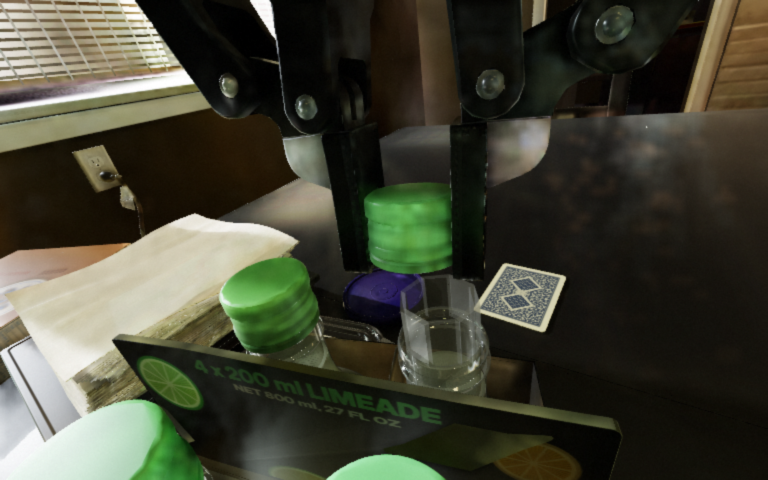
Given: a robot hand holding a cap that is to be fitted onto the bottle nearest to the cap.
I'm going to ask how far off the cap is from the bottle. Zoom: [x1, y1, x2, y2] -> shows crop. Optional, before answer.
[250, 180, 500, 430]
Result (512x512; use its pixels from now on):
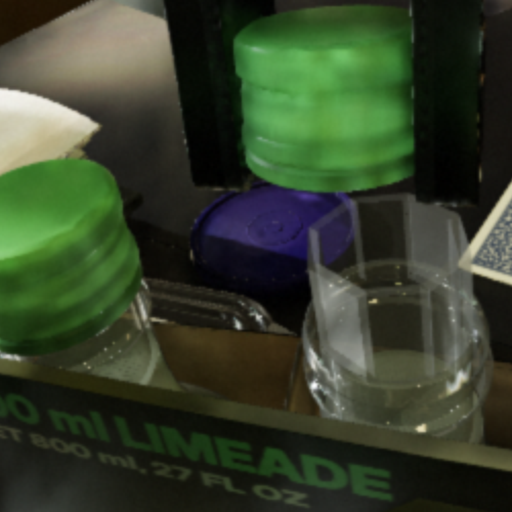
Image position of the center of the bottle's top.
(384, 240)
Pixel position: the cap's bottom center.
(338, 151)
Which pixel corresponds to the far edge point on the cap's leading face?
(336, 119)
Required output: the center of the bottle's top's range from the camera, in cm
8.3 cm
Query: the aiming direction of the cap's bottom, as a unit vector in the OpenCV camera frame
[0.09, 0.94, 0.34]
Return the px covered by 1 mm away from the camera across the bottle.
5.3
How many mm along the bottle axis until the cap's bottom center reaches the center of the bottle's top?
6 mm
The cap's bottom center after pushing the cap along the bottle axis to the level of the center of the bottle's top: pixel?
(343, 186)
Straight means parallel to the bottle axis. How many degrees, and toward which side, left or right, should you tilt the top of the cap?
2.8 degrees, left
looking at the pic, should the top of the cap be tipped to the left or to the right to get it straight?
left
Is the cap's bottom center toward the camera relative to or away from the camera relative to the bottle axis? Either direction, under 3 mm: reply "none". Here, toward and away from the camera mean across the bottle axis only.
away
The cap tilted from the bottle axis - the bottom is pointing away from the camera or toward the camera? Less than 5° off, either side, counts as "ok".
toward
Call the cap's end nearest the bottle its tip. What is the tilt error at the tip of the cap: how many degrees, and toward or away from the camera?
8.6° toward the camera
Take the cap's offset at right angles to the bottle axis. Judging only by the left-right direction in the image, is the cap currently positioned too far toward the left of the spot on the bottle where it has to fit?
Yes
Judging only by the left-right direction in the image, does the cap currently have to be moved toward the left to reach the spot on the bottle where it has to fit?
No
